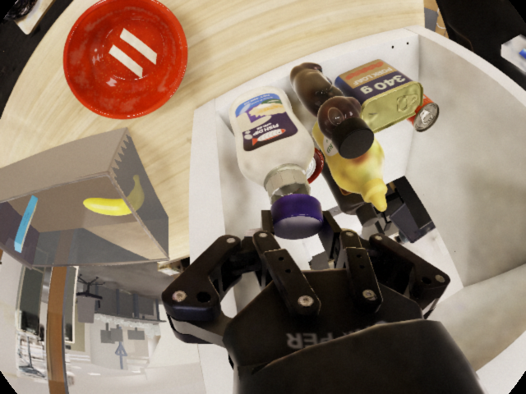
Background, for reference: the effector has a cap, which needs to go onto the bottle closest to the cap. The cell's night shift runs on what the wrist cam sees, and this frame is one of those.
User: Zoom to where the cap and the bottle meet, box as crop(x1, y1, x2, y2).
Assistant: crop(260, 150, 360, 250)
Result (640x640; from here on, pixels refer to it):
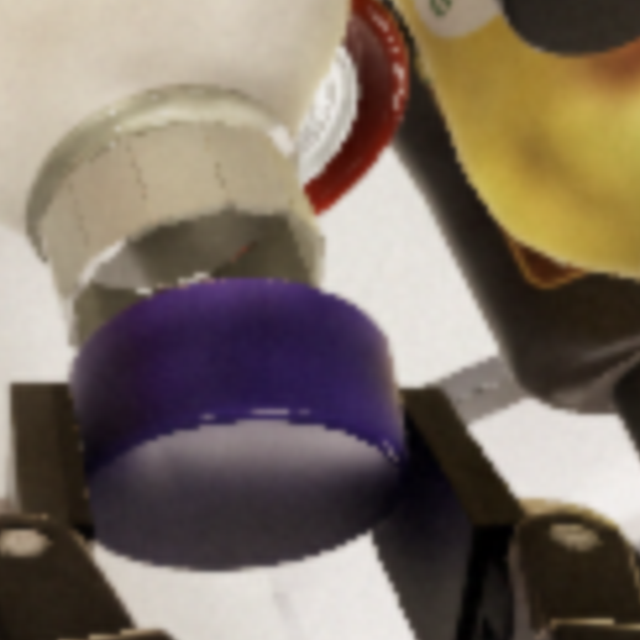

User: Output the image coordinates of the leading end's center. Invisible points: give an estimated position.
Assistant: (227, 375)

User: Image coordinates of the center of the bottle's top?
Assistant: (196, 294)

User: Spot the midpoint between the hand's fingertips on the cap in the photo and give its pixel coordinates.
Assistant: (221, 451)

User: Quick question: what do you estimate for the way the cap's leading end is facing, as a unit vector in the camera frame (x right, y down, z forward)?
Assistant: [0.00, -0.82, 0.57]

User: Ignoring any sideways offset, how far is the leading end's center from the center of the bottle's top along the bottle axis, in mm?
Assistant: 16 mm

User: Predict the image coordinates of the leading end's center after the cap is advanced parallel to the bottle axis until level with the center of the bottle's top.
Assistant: (193, 275)

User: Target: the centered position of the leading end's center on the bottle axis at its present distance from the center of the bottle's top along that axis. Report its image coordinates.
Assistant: (230, 393)

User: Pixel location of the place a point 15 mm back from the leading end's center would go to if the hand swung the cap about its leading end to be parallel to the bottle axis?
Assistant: (263, 480)

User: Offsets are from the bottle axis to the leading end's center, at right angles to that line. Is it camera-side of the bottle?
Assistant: Yes.

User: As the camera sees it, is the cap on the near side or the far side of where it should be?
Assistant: the near side

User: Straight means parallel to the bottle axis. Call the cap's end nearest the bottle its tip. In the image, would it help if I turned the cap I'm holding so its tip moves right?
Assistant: No

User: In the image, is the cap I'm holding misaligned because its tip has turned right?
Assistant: Yes
